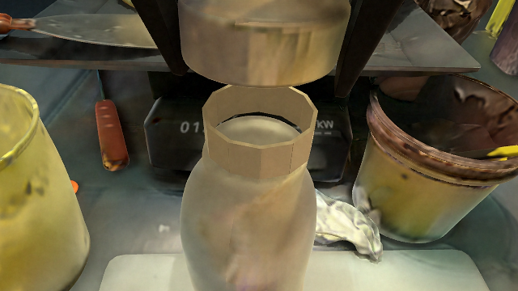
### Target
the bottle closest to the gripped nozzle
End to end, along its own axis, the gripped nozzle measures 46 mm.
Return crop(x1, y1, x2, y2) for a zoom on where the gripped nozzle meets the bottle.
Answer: crop(120, 0, 390, 270)
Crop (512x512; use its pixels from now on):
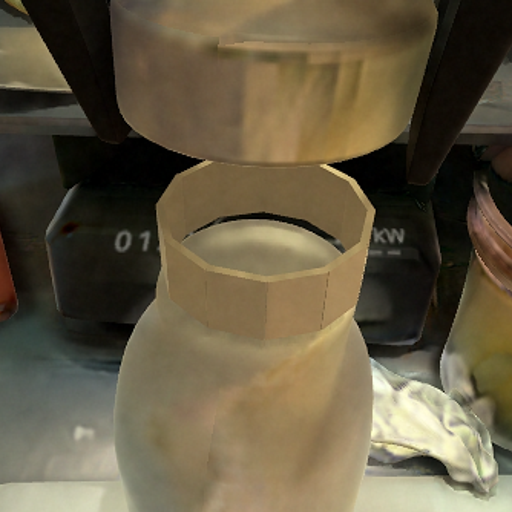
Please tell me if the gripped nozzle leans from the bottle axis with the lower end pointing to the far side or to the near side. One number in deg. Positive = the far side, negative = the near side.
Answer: -1
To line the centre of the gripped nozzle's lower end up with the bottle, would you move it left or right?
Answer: Right
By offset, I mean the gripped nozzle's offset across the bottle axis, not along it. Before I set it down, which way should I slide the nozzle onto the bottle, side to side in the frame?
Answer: Right
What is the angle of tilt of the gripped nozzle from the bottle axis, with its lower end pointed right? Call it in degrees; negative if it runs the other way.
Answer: 1
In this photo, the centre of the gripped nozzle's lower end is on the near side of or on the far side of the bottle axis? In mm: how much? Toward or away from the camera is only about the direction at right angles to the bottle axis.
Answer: Near side, 2.6 mm
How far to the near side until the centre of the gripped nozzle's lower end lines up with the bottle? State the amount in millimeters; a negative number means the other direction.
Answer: -2.6
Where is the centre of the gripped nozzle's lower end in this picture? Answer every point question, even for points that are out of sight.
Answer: x=266, y=103
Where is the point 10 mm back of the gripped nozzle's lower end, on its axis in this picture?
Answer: x=267, y=38
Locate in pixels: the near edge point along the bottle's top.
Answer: x=263, y=281
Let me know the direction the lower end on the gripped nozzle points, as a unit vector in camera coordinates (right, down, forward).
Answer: [-0.02, 0.75, 0.66]
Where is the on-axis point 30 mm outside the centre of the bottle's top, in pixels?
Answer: x=273, y=42
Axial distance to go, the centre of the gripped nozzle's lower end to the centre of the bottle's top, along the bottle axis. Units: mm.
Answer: 21.4 mm
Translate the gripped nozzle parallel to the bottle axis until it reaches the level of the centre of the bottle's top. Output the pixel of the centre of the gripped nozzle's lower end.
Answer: x=261, y=216
